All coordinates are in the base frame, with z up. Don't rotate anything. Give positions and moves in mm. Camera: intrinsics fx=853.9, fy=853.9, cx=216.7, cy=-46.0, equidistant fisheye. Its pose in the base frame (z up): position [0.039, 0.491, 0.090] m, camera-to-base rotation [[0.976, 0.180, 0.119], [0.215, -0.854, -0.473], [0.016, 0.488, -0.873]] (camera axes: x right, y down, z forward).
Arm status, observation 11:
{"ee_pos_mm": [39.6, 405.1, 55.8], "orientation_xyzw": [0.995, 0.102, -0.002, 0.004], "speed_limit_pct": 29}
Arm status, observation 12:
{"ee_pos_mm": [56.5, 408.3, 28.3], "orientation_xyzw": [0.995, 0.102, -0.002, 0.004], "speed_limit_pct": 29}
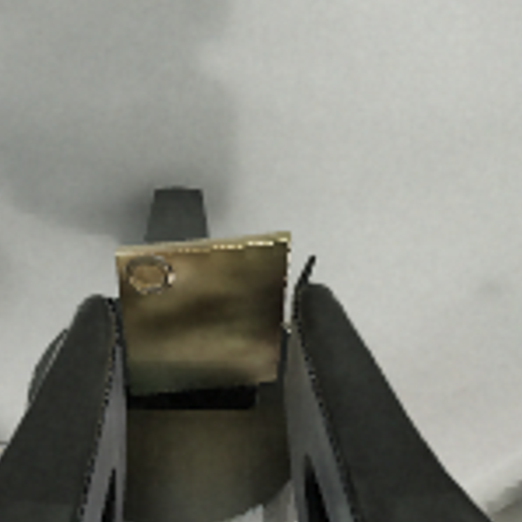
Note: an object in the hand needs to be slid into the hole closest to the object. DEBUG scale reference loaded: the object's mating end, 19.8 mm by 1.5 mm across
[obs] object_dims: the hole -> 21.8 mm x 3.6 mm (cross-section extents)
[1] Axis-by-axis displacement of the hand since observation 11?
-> [16.9, 3.2, -27.5]
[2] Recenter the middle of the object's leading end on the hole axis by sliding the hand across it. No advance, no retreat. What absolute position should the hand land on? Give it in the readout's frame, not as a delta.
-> [52.6, 407.5, 29.3]
